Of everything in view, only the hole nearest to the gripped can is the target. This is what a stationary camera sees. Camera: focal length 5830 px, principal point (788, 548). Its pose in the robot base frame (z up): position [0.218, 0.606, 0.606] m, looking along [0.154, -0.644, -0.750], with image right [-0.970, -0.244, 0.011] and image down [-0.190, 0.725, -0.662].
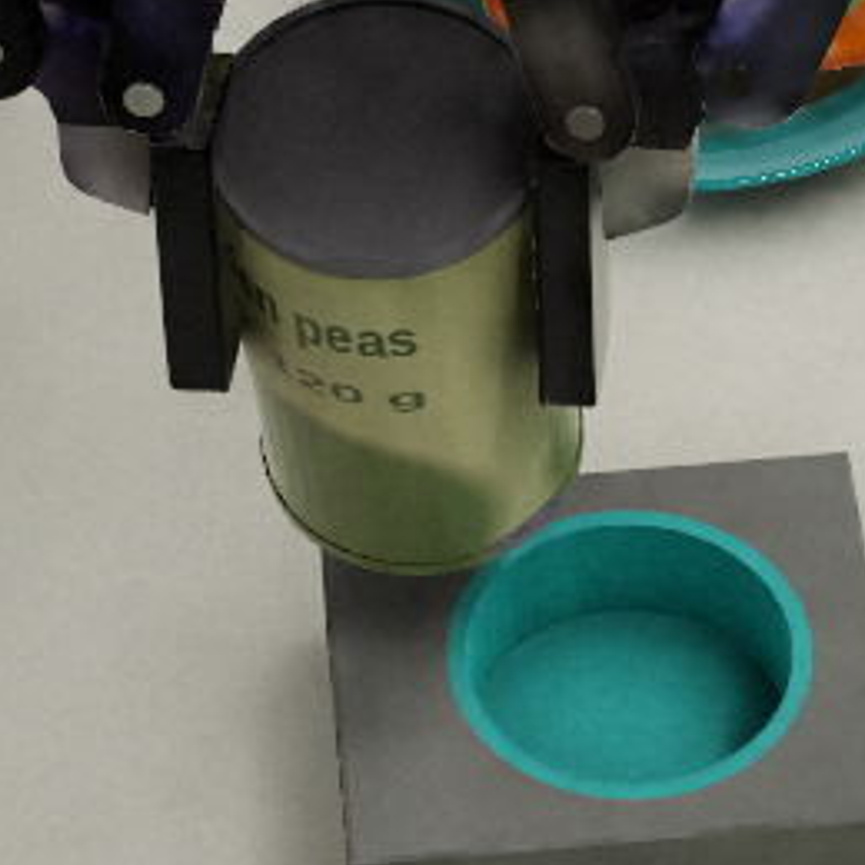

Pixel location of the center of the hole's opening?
(627, 651)
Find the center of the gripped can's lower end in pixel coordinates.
(423, 438)
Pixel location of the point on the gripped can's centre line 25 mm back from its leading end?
(408, 320)
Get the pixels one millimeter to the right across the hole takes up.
7.7
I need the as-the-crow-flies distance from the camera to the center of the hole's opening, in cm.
76.0 cm
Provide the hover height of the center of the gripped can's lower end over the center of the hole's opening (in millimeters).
20.0
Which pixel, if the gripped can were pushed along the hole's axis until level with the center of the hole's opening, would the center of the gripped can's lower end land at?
(428, 540)
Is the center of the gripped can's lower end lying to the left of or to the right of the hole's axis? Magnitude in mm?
25.6 mm left
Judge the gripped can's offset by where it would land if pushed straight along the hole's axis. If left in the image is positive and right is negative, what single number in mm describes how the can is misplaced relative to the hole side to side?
+25.6 mm
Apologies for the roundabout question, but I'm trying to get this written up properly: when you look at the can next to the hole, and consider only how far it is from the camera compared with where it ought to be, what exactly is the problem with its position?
It's too far from the camera
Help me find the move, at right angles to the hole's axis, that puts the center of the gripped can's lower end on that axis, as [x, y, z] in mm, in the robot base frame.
[-30.5, 12.0, 0.0]
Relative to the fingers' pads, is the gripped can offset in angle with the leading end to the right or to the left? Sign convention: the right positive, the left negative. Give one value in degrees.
0
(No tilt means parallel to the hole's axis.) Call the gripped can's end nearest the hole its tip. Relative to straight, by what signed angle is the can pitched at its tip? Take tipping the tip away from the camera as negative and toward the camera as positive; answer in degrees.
-6°
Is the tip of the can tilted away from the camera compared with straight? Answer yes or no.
yes
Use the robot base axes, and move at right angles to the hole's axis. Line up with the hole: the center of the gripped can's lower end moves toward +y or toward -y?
+y
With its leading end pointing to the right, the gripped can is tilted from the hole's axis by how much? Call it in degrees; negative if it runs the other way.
2
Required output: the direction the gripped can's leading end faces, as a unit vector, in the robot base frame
[-0.01, -0.11, -0.99]
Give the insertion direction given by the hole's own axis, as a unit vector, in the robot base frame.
[0.00, 0.00, -1.00]
